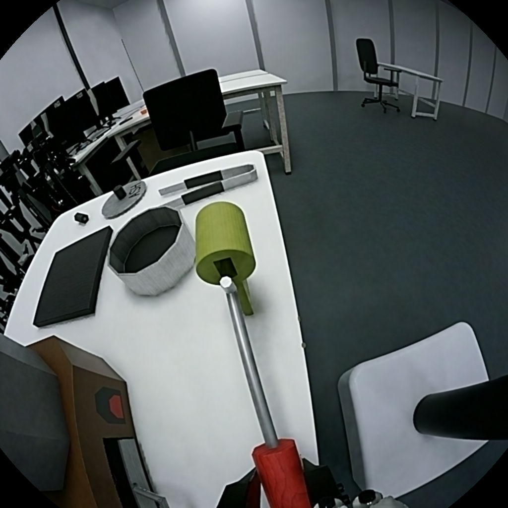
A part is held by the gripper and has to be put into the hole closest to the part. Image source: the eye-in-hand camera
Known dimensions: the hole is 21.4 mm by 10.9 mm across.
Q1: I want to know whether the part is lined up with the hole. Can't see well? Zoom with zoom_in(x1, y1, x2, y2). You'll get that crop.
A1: zoom_in(170, 220, 320, 370)
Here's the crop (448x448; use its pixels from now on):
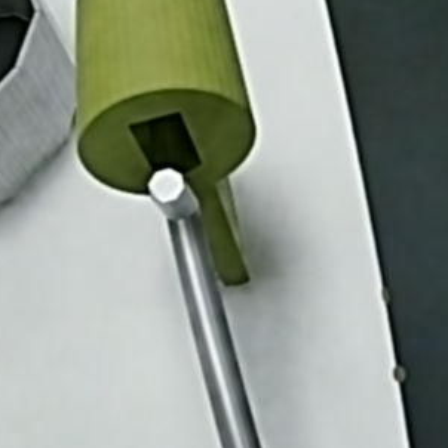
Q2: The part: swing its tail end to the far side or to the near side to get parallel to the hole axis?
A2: Near side
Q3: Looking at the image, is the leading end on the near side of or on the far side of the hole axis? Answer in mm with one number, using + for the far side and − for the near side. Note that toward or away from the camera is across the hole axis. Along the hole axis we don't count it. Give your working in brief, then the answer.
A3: Leading end at (172, 185), hole at (167, 147)
Gap along the axis ≈ 7.8 mm
Pushed straight in, it lands at (168, 155)
Its miss has a component of 8.0 px to the far side
Scale that way ≈ 2.75 px/mm
Offset = 8.0 / 2.75 = 2.9 mm
So: 2.9
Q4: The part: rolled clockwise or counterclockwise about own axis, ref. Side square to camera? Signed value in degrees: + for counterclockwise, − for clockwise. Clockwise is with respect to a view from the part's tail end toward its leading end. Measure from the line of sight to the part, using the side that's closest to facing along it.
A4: 8
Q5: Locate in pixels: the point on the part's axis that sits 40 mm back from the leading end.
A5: (217, 373)
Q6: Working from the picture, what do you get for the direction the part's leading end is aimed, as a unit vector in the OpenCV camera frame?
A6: [-0.25, -0.83, 0.50]
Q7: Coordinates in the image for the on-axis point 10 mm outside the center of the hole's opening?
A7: (173, 187)
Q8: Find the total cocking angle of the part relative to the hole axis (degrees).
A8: 10°
